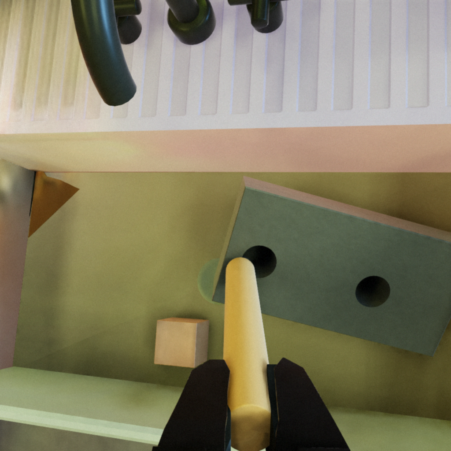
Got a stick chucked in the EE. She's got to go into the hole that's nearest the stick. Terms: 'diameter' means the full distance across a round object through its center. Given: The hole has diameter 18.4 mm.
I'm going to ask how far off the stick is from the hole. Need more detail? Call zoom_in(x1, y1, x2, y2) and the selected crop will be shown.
zoom_in(170, 220, 300, 350)
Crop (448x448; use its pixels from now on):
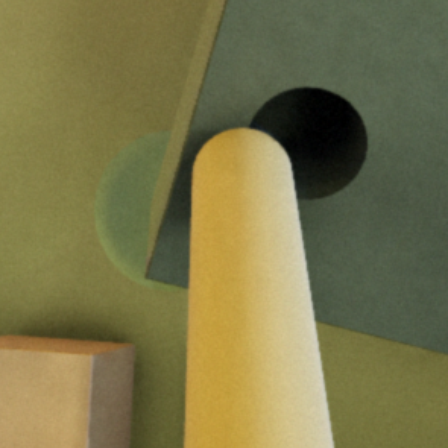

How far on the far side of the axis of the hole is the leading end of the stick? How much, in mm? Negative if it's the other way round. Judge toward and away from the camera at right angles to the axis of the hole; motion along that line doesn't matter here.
2.7

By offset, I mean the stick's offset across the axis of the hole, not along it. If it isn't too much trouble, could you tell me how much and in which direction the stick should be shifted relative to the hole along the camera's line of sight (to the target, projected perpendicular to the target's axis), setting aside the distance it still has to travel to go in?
2.7 mm toward the camera

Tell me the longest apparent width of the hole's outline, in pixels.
121 px

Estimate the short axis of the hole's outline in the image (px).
112 px

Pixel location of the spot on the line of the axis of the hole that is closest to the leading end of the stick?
[307, 149]

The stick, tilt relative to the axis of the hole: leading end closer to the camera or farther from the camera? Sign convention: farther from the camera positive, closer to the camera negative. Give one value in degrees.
1

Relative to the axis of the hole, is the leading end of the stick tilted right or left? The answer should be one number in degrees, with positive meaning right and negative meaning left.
-1

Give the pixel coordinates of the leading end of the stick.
[242, 174]

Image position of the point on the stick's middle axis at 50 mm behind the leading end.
[255, 324]

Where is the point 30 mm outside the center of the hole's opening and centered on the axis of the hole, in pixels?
[321, 225]

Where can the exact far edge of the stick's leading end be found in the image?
[247, 220]

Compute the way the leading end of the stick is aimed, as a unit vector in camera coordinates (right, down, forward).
[0.00, -0.26, 0.97]

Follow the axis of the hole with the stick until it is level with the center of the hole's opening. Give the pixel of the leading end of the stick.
[241, 168]

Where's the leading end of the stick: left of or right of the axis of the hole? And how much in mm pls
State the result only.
left, 10.2 mm

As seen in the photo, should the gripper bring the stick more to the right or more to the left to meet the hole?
It should bring it more to the right.

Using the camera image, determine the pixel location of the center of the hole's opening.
[306, 144]
